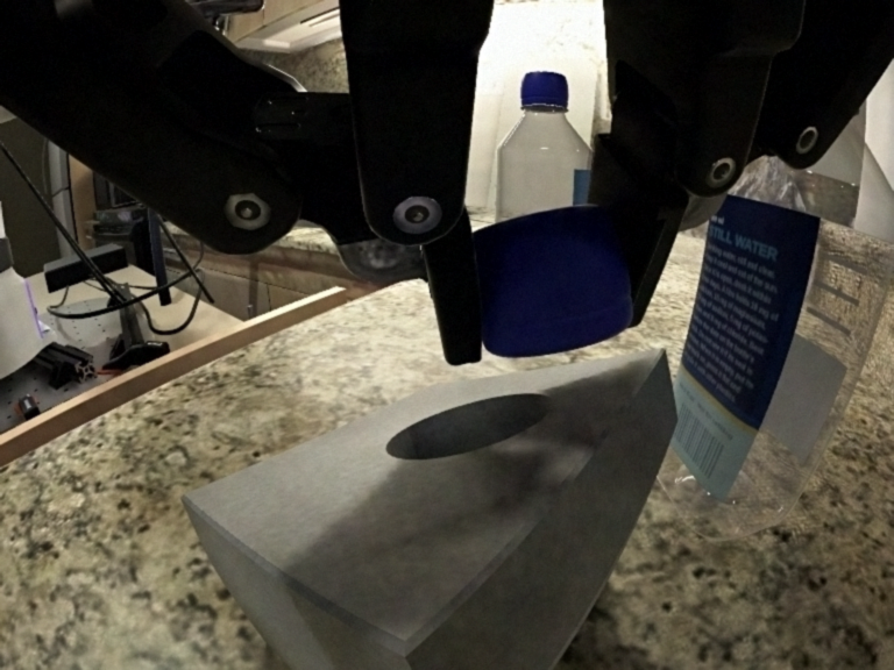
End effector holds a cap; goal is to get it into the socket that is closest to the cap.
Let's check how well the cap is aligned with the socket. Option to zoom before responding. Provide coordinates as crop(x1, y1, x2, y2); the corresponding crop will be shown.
crop(320, 60, 820, 560)
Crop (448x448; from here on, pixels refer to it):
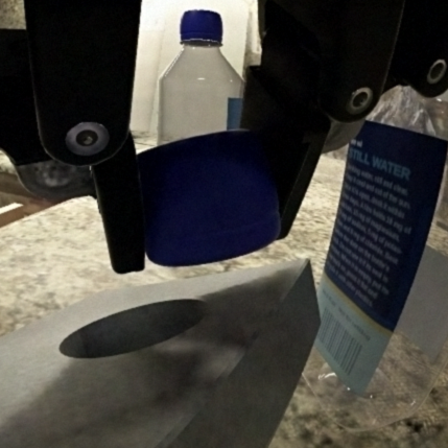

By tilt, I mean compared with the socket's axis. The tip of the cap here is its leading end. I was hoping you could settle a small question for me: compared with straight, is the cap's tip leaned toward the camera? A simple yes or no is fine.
No

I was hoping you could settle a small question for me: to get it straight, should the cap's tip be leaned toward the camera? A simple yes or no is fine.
Yes

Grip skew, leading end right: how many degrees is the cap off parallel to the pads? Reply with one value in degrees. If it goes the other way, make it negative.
2

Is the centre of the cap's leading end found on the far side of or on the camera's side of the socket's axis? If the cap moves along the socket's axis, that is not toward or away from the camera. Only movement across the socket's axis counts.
Far side

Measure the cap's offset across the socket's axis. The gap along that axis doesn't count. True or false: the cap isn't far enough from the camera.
False

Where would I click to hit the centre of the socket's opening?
(133,325)

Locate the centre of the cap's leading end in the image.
(214,248)

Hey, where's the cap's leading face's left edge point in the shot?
(149,263)

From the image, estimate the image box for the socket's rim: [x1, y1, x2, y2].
[59, 298, 209, 358]

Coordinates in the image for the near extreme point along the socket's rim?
(127,353)

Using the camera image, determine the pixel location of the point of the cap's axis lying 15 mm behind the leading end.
(200,181)

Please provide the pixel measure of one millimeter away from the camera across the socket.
1.4

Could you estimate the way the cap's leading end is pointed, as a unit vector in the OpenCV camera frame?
[0.24, 0.96, 0.13]

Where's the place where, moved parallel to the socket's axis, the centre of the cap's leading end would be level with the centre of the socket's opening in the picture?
(225,291)

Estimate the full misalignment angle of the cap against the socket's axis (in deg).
5
